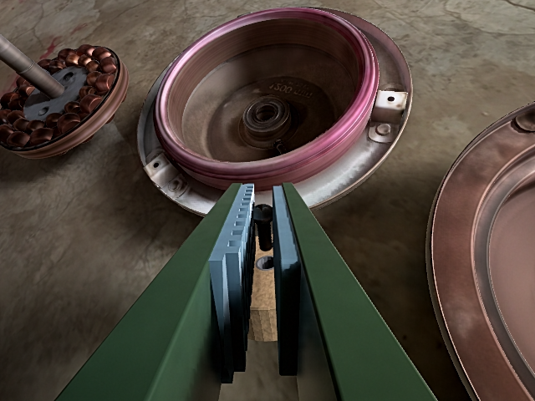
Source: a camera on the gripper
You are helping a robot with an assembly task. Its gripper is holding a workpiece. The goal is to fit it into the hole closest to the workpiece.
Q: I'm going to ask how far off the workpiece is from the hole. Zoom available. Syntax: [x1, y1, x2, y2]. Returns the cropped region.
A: [200, 200, 350, 350]
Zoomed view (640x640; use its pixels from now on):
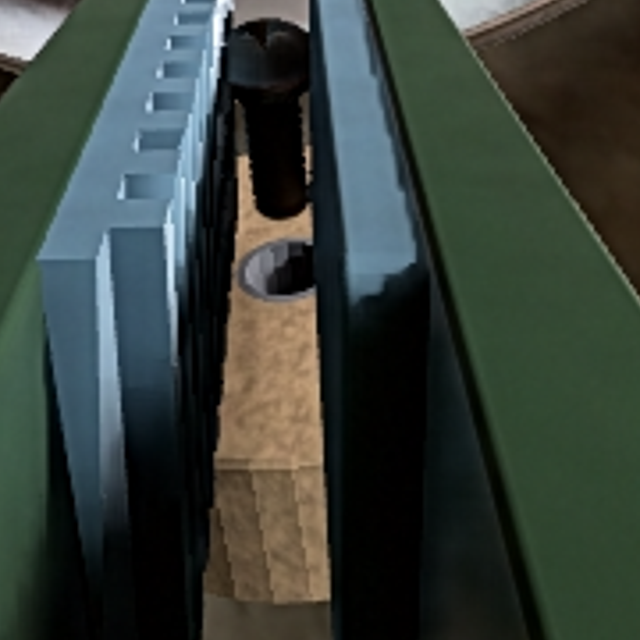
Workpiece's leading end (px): (282, 204)
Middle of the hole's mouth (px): (287, 268)
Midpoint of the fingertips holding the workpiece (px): (266, 76)
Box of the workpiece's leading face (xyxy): [254, 187, 310, 222]
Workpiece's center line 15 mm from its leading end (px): (264, 44)
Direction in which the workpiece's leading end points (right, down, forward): [0.09, 0.90, 0.44]
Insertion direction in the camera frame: [0.12, 0.92, 0.36]
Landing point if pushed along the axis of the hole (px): (296, 300)
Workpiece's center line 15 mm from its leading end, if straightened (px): (257, 38)
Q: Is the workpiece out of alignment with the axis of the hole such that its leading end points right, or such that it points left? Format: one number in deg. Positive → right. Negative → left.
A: -2
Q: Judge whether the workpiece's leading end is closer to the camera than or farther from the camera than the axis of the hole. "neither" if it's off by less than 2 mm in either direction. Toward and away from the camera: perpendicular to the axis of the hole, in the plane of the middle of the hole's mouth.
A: Closer
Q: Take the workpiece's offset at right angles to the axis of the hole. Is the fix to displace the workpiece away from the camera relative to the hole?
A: Yes
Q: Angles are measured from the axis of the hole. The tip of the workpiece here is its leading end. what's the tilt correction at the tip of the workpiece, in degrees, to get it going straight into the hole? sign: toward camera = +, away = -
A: +5°
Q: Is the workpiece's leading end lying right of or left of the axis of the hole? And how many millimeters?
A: Right, 0.3 mm
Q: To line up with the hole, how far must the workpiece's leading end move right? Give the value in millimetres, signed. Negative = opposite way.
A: -0.3
